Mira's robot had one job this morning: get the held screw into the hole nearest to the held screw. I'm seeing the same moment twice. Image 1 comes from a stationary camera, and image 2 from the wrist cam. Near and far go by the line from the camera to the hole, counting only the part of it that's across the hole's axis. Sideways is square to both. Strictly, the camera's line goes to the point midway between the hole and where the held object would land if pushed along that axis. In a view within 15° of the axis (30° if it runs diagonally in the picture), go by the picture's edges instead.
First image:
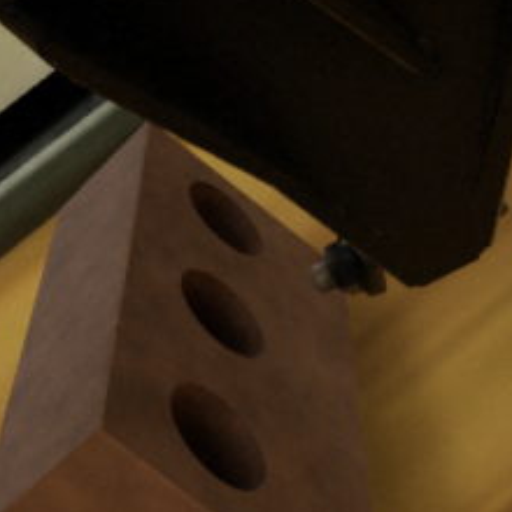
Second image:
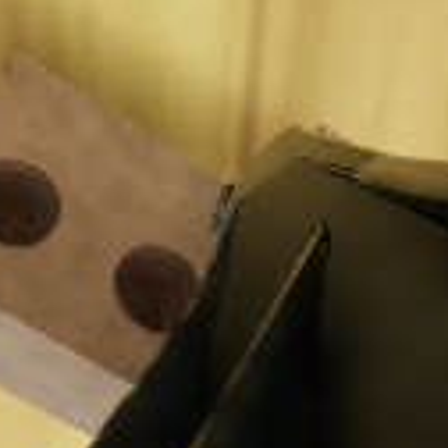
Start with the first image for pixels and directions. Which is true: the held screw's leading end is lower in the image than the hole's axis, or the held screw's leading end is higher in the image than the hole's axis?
lower
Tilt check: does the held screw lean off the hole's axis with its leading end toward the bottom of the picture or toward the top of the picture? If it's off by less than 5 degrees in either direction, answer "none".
up
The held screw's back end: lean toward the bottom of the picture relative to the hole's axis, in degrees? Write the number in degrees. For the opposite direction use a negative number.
15
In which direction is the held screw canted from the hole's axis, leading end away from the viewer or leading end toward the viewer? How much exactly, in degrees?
1 degree toward
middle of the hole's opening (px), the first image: (222, 312)
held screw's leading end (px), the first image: (316, 280)
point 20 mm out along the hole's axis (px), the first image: (320, 226)
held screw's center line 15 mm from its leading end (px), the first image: (415, 237)
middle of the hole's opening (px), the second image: (158, 287)
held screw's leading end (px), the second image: (217, 237)
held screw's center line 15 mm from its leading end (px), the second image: (277, 182)
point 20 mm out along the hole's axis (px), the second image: (213, 236)
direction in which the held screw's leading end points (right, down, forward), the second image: [-0.61, 0.60, 0.52]
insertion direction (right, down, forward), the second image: [-0.48, 0.49, 0.73]
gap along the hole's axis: 14.2 mm
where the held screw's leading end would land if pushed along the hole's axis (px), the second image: (180, 272)
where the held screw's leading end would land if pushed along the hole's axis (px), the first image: (246, 340)
